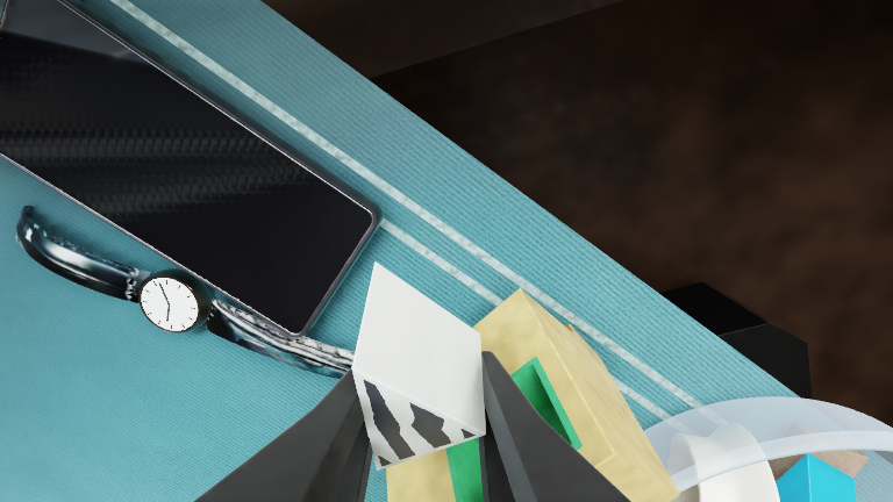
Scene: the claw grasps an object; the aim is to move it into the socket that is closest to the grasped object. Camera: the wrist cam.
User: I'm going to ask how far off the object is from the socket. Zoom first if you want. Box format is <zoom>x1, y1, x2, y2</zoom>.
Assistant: <zoom>310, 132, 680, 502</zoom>
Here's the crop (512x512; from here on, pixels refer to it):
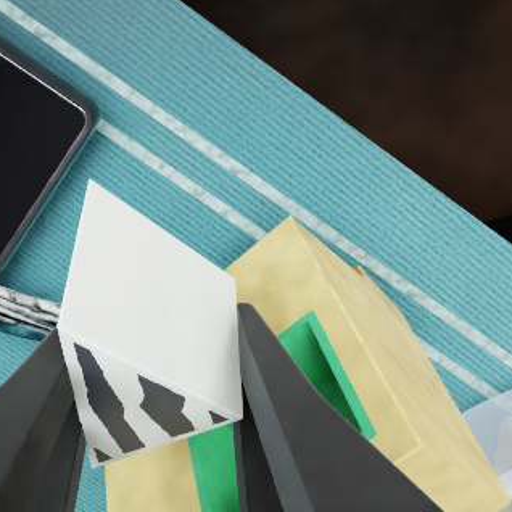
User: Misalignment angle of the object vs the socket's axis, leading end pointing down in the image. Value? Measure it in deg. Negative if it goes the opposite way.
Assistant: 0
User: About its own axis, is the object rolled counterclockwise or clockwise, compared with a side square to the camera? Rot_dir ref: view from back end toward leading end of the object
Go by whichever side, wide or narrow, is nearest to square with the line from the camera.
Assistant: counterclockwise
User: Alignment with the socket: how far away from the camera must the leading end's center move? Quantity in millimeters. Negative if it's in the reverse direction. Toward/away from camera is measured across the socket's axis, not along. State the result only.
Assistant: -2.9
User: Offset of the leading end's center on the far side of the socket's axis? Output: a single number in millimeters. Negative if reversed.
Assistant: 2.9
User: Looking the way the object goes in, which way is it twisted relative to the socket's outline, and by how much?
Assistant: Clockwise, 16°
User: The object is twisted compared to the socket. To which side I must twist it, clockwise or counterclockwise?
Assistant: Counterclockwise
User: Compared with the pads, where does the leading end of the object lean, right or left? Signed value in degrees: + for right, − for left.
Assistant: 46
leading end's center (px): [165, 373]
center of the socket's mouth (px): [264, 420]
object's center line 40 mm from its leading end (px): [4, 292]
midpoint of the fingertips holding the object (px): [166, 322]
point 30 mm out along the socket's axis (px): [176, 375]
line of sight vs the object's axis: 51°
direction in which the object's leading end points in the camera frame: [0.68, 0.54, 0.50]
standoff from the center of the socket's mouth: 30.5 mm
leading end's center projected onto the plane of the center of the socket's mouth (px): [254, 418]
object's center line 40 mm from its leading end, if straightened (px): [5, 292]
